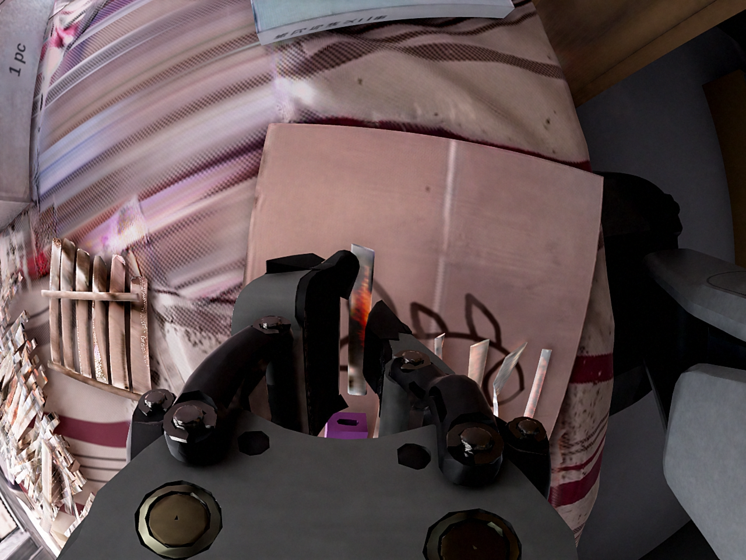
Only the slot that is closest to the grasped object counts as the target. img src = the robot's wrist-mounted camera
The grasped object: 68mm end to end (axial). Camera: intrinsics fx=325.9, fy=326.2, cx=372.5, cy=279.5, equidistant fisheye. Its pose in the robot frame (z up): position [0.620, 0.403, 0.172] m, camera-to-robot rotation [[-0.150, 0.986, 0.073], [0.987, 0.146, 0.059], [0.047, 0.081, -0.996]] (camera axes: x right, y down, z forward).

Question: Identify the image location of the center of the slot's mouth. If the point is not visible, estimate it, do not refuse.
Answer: x=347, y=422
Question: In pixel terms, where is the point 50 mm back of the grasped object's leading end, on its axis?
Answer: x=362, y=291
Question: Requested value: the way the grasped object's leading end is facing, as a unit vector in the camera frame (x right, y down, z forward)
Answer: [-0.06, 0.94, 0.34]
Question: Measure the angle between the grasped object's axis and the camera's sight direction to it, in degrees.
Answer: 50°
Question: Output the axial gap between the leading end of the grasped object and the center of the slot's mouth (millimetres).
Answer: 8.6 mm
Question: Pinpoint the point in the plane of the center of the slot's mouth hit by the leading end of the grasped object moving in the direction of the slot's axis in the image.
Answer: x=355, y=406
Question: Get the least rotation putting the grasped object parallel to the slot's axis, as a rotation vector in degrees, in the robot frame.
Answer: [-2, 6, -5]
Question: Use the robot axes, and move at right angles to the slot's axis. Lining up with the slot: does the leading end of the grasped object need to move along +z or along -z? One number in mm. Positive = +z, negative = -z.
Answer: +9.5
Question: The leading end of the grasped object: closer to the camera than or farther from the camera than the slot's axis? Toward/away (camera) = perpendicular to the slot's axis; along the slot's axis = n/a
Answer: farther
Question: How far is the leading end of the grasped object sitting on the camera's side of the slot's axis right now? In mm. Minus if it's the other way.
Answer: -10.4
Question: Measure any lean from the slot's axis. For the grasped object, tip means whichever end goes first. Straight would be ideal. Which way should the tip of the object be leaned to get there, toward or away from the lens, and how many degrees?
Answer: Away from the lens, 6°
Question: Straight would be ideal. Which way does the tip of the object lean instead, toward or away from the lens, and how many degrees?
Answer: Toward the lens, 6°
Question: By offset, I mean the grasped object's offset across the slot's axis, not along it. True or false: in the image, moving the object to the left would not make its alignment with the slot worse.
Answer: True
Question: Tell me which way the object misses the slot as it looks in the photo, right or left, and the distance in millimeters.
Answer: Right, 1.8 millimeters
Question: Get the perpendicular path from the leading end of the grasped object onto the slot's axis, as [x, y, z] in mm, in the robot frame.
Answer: [3.8, -2.6, 9.5]
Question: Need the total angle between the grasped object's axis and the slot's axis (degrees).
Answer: 8°
